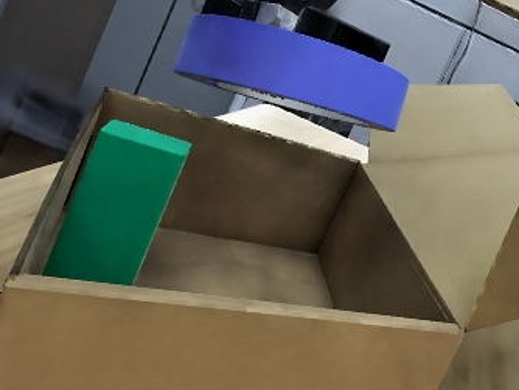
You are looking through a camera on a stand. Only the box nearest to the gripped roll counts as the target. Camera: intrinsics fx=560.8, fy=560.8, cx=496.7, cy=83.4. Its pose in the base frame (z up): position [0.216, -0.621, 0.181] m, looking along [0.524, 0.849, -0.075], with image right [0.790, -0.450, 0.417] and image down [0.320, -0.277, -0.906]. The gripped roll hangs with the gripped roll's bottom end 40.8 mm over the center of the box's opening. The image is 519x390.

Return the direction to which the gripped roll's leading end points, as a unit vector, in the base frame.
[0.02, -0.30, -0.95]
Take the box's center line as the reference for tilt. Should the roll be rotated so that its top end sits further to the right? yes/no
yes
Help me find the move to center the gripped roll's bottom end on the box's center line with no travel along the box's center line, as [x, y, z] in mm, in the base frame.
[-1.0, -15.3, 0.0]
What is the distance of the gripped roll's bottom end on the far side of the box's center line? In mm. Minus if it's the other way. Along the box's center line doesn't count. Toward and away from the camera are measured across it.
15.1
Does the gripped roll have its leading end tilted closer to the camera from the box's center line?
Yes
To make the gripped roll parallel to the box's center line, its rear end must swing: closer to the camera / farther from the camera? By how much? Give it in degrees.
Closer, 17°
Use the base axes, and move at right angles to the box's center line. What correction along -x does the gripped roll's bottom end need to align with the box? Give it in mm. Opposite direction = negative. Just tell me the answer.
1.0
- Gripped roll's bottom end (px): (290, 104)
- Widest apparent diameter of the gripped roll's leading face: 231 px
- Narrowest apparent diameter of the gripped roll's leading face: 11 px
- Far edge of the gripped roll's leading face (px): (292, 109)
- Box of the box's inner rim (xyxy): [13, 93, 458, 323]
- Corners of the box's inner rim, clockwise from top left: (103, 93), (359, 162), (458, 323), (13, 272)
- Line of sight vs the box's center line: 67°
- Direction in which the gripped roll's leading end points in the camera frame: [-0.24, 0.95, -0.17]
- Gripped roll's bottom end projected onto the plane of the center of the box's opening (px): (258, 180)
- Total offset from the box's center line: 15.3 mm
